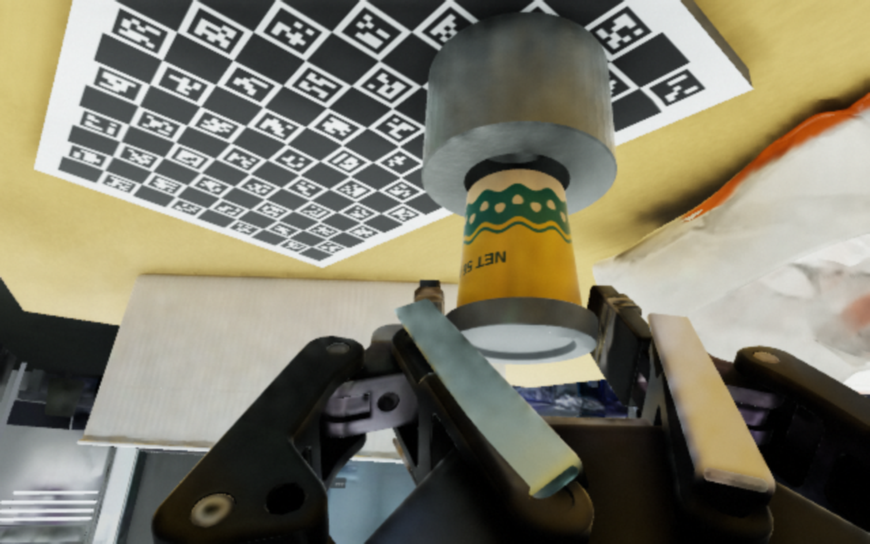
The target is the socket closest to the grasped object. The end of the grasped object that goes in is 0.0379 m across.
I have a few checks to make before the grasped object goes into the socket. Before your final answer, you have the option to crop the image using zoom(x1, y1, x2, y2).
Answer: zoom(360, 90, 660, 390)
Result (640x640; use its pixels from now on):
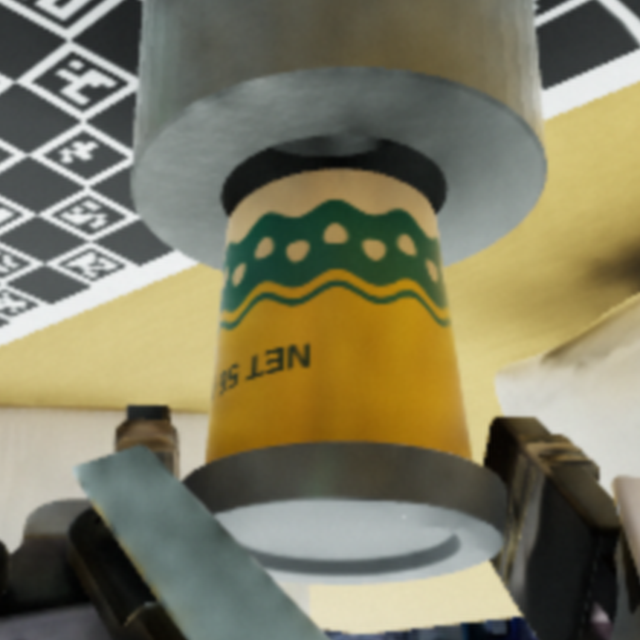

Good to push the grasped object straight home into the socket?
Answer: No. Tilt the grasped object's back end 3° away from the viewer, pivoting on its leading end. Then slide it straight in.
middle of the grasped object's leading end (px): x=330, y=228
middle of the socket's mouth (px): x=332, y=198
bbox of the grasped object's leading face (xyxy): [227, 166, 436, 279]
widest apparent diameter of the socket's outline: 226 px
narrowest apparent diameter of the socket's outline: 116 px
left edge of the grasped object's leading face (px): x=227, y=232
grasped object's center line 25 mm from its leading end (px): x=333, y=359
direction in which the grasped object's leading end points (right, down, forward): [0.04, -0.91, 0.40]
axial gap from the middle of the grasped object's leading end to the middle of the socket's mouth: 6.0 mm
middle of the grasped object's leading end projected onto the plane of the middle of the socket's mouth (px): x=329, y=197
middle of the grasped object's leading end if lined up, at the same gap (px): x=332, y=229
